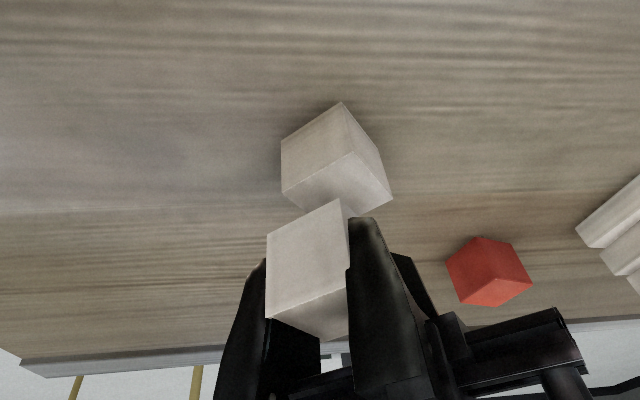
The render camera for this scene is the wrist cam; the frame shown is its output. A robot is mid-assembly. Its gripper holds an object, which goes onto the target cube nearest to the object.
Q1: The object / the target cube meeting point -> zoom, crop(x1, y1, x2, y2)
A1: crop(140, 30, 450, 340)
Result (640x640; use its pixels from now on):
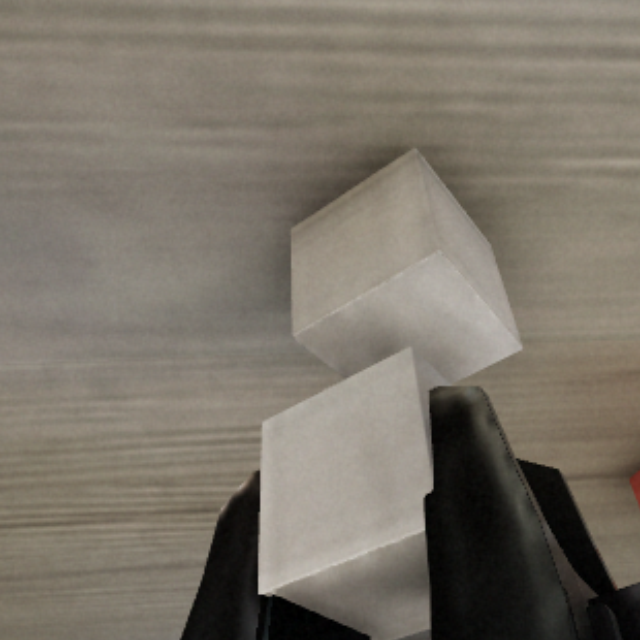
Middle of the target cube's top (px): (411, 343)
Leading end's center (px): (384, 426)
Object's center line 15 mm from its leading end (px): (393, 507)
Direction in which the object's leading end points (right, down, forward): [-0.08, -0.75, 0.66]
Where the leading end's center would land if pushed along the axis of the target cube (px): (377, 374)
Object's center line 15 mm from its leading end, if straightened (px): (394, 506)
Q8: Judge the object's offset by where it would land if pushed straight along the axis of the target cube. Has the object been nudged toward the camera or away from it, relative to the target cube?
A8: Away from it
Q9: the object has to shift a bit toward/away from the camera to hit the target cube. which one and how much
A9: toward, 6.8 mm
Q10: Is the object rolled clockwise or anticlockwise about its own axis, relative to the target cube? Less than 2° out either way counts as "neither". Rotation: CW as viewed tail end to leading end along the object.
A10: neither
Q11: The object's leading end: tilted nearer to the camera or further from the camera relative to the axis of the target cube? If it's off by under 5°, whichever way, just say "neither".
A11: neither
